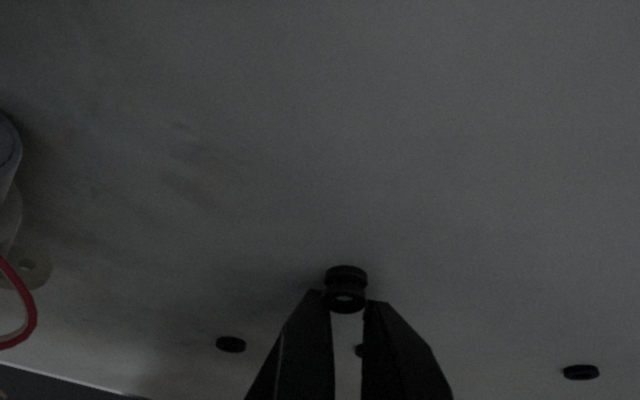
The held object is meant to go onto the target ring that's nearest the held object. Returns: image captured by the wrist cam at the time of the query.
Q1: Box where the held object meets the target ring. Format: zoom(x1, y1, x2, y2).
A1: zoom(300, 240, 400, 340)
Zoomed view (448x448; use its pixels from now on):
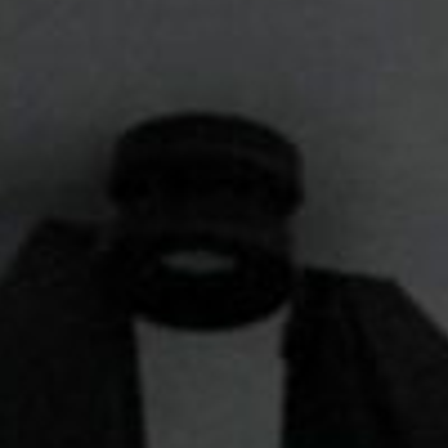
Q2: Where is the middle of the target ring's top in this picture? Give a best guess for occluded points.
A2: (204, 196)
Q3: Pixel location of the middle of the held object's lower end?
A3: (198, 244)
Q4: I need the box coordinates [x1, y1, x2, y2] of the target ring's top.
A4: [107, 149, 303, 240]
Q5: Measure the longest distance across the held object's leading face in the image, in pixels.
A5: 197
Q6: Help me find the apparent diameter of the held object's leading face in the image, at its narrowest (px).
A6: 107
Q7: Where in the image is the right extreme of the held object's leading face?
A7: (297, 248)
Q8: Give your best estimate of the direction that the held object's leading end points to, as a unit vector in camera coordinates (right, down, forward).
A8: [0.06, -0.71, 0.71]
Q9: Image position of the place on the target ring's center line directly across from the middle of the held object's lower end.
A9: (203, 229)
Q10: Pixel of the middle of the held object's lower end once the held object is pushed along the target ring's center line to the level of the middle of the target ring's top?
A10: (200, 211)
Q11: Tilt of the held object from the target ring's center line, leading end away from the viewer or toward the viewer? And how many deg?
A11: 7° away
